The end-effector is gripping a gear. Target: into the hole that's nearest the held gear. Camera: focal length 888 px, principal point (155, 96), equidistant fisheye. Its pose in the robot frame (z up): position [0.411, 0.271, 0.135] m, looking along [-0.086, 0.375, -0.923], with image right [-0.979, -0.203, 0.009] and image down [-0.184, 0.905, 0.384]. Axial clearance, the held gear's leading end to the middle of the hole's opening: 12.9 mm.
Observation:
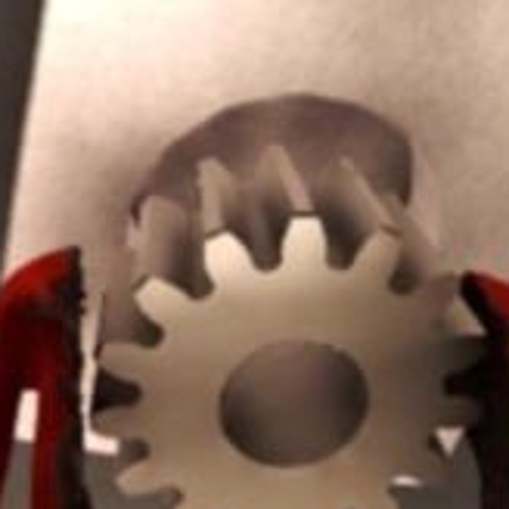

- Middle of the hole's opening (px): (287, 241)
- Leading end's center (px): (269, 303)
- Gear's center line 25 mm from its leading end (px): (293, 403)
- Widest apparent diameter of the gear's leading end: 326 px
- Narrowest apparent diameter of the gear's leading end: 289 px
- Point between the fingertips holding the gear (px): (278, 312)
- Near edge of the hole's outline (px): (254, 98)
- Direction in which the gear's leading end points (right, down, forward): [0.02, -0.20, 0.98]
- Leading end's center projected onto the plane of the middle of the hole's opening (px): (258, 249)
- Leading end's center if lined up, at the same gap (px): (300, 294)
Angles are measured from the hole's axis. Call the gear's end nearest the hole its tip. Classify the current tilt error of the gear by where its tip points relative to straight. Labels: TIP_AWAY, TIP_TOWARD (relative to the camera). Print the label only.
TIP_AWAY
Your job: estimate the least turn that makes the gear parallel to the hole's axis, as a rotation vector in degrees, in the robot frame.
[-10, -4, 0]
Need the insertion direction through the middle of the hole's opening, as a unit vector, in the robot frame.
[0.00, 0.00, -1.00]
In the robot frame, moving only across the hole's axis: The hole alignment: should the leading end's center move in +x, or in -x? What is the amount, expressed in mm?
-x, 4 mm
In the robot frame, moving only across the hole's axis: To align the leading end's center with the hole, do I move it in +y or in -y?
-y
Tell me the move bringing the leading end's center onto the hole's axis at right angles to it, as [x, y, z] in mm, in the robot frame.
[-3.7, -2.0, 0.0]
